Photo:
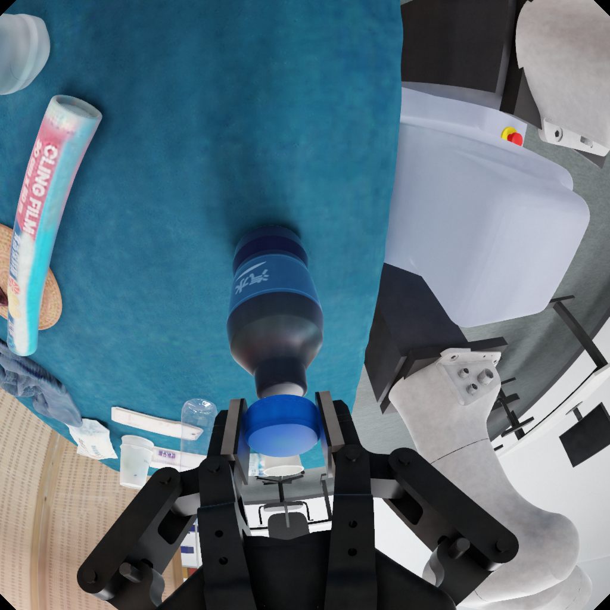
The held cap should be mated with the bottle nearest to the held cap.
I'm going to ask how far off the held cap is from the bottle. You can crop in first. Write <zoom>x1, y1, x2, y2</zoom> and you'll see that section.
<zoom>210, 330, 330, 450</zoom>
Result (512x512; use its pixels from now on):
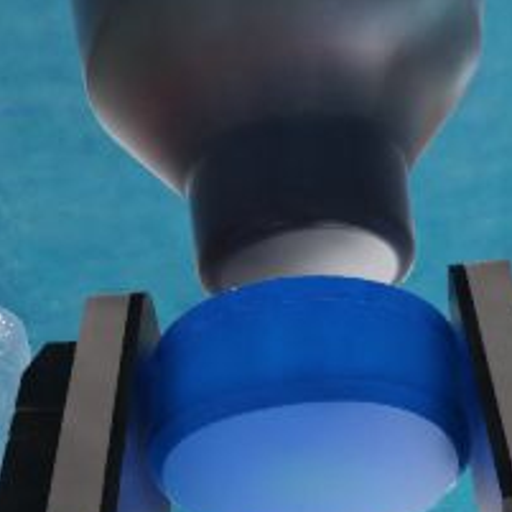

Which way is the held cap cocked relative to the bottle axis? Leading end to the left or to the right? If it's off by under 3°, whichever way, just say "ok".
ok

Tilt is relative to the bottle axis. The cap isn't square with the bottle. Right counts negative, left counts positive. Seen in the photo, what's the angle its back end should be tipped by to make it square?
-2°

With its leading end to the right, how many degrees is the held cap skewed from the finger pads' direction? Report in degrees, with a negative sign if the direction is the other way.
0

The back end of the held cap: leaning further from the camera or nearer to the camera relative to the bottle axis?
nearer

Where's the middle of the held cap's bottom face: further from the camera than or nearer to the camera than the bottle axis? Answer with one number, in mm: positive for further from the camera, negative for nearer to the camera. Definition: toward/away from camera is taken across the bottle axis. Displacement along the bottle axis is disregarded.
-8.6

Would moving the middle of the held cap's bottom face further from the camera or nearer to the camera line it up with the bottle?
further

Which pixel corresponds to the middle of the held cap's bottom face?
[306, 367]

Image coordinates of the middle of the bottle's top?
[307, 276]

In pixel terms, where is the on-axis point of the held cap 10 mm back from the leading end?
[311, 440]

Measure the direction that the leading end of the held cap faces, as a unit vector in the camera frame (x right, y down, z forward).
[-0.11, -0.52, 0.85]

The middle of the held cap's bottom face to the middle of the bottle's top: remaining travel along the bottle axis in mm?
16.8 mm

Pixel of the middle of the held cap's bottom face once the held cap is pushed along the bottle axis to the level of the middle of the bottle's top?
[292, 242]

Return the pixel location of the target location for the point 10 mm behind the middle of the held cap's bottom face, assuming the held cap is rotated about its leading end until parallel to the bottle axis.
[316, 448]

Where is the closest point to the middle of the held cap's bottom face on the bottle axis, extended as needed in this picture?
[322, 396]
